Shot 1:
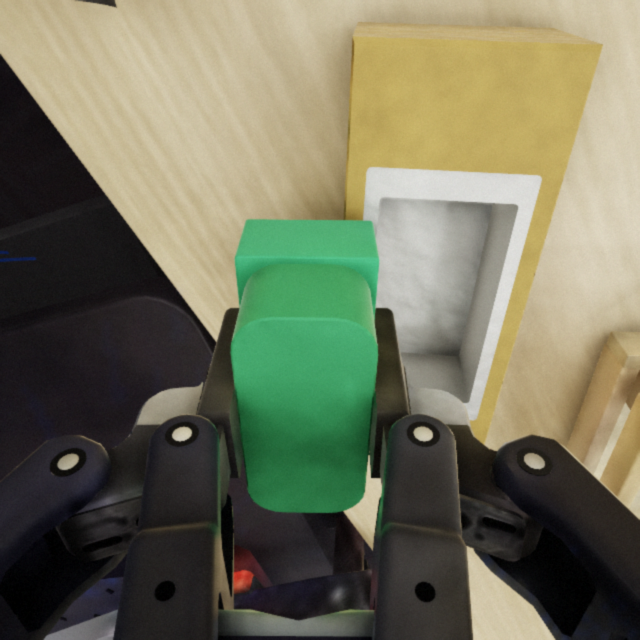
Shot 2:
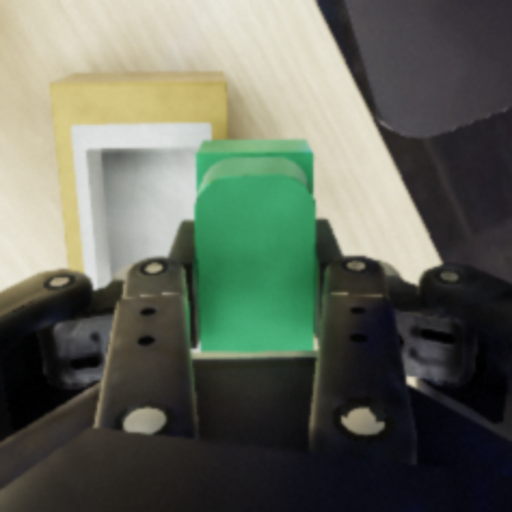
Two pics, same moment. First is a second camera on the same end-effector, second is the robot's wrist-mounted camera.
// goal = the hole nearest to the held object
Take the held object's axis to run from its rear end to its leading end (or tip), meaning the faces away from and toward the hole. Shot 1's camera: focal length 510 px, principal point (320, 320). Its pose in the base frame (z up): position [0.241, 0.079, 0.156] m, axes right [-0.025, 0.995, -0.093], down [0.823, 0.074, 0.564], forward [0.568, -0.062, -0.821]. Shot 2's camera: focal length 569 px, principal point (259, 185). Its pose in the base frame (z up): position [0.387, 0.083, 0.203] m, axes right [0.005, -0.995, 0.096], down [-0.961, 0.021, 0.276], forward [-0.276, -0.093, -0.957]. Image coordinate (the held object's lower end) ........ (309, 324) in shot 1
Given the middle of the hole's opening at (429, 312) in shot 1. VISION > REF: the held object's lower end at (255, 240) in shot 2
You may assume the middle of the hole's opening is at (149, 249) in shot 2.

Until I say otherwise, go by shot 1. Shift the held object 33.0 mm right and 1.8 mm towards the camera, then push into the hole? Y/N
No. Swing the held object's rear end 5 deg left, pivoting on its leading end. Then make that move, and push it straight in.
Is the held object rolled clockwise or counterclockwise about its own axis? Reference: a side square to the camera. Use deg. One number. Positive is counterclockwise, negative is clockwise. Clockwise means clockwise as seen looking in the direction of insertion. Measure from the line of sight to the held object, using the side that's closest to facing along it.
2
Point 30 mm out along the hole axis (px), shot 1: (440, 385)
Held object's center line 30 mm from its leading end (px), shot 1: (306, 401)
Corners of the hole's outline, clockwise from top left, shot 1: (379, 196), (519, 204), (468, 403), (362, 394)
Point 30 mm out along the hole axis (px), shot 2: (138, 293)
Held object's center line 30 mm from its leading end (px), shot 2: (256, 280)
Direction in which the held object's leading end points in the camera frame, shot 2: [-0.01, -0.25, 0.97]
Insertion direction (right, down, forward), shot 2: [-0.10, -0.28, 0.96]
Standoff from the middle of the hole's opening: 4.4 mm
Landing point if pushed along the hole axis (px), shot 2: (254, 235)
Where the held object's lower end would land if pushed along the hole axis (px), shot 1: (311, 315)
